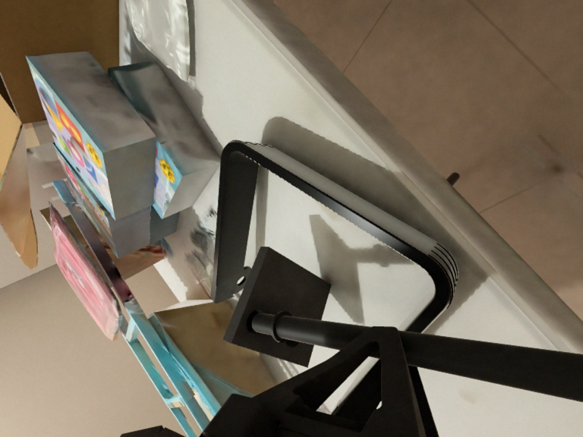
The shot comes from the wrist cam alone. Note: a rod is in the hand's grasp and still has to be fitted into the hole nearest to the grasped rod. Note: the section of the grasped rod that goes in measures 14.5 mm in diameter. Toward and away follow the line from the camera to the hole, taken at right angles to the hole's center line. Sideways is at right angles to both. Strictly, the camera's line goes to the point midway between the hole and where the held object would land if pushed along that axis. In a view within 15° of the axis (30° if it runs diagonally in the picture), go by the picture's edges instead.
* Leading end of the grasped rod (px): [259, 322]
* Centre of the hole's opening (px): [256, 322]
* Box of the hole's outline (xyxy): [246, 310, 265, 334]
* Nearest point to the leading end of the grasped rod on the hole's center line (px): [260, 323]
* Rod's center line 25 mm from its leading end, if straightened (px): [278, 329]
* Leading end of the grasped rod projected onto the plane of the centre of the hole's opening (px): [255, 321]

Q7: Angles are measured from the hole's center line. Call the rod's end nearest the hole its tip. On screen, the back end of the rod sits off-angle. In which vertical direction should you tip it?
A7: Down

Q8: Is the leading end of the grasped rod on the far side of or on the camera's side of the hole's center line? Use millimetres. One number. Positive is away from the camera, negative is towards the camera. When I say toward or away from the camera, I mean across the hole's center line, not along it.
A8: -1.5

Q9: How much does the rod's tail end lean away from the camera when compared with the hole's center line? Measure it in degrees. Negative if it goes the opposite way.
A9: 1.4

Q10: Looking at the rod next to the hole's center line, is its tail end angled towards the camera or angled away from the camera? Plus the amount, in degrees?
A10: 1.4° away
